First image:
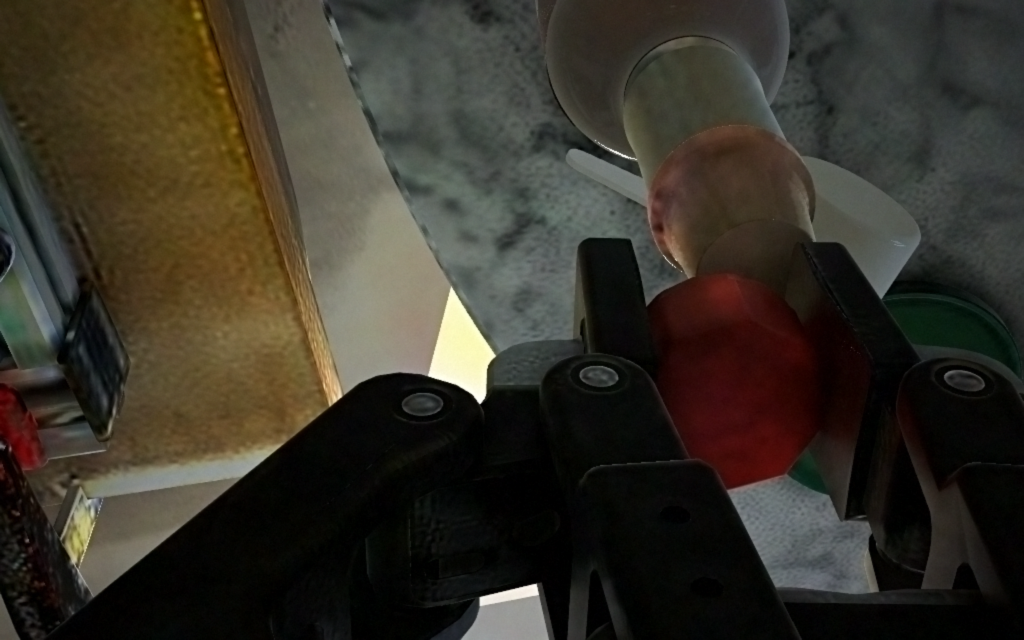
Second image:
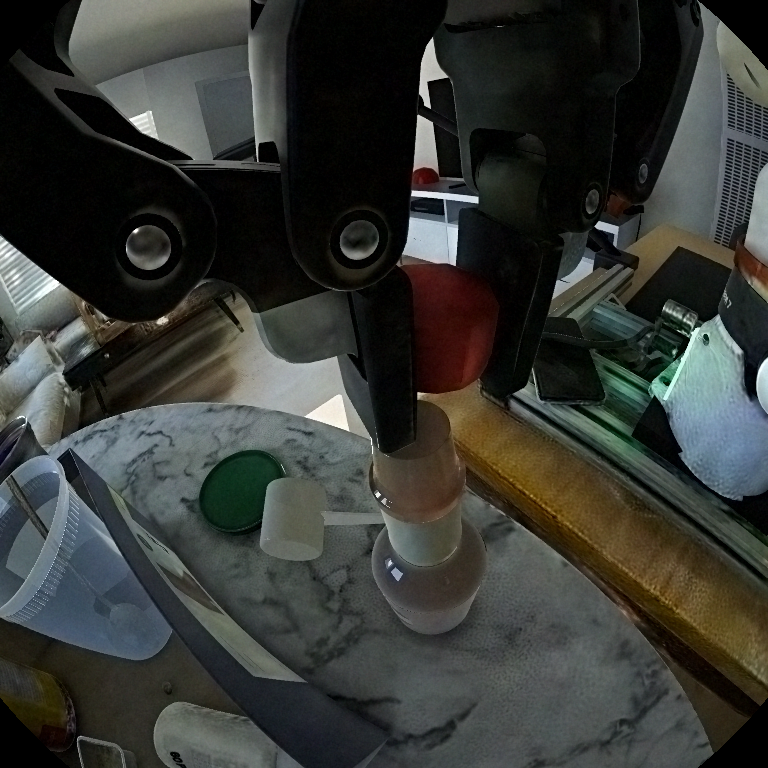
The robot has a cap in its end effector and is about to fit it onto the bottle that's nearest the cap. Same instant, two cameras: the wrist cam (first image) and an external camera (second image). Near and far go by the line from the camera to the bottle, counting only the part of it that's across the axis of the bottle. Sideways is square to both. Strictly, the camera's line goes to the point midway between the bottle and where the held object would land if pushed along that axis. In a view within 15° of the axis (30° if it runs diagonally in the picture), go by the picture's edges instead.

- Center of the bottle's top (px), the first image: [758, 273]
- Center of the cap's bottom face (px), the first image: [712, 355]
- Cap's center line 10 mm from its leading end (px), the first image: [724, 393]
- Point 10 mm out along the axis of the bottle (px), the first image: [773, 312]
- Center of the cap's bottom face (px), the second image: [430, 350]
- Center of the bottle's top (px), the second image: [409, 427]
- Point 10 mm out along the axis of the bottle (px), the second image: [405, 394]
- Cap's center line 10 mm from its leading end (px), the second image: [431, 311]
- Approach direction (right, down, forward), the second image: [0.15, 0.75, 0.65]
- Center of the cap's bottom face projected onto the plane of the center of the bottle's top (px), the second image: [434, 401]
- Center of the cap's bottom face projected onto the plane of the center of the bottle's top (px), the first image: [694, 295]

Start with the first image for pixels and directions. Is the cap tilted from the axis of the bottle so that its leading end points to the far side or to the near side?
Far side

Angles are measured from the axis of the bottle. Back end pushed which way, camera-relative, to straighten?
Away from the camera.

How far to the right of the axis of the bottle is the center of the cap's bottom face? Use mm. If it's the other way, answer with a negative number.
-10

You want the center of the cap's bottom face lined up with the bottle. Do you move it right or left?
Right

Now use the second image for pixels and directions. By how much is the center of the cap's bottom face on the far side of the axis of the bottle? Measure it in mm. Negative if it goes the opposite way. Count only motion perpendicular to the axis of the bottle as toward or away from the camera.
+7

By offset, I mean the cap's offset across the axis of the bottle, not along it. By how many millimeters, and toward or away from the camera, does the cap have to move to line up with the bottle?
7 mm toward the camera.

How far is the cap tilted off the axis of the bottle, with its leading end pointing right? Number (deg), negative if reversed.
-5

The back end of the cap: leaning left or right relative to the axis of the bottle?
Right
